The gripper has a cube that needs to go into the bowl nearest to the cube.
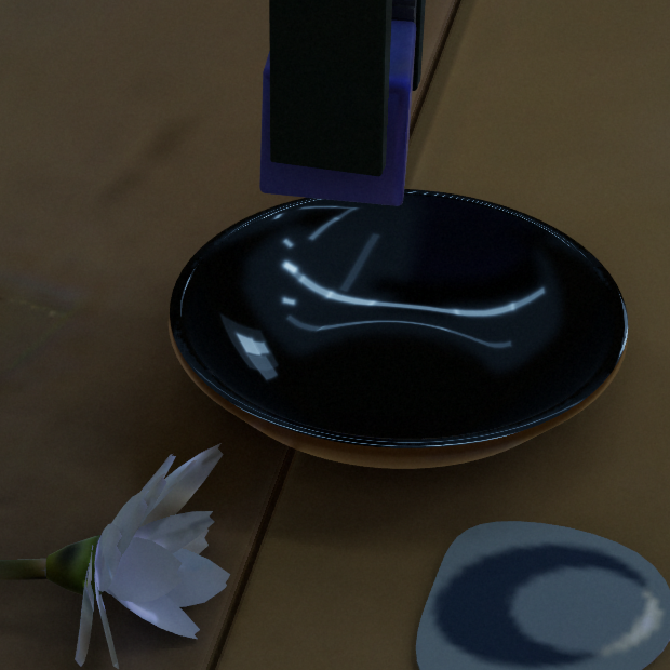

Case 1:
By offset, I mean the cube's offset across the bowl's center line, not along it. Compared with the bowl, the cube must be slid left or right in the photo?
Right
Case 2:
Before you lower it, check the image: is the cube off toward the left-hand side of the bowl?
Yes
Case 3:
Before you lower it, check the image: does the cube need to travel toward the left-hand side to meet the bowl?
No
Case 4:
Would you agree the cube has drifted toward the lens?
No
